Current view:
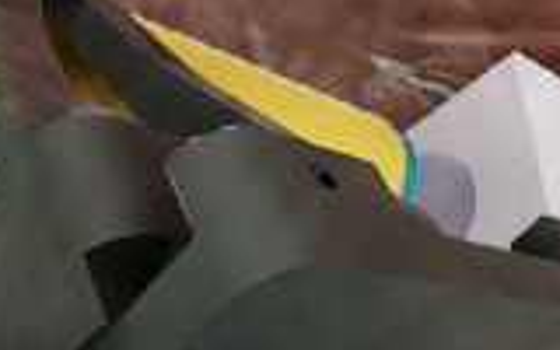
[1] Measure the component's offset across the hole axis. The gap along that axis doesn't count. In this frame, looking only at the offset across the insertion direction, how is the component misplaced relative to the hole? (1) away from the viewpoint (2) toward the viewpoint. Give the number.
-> 1
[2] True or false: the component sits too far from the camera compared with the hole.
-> True
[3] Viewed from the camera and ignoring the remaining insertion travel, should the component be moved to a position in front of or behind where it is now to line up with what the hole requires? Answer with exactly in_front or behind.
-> in_front
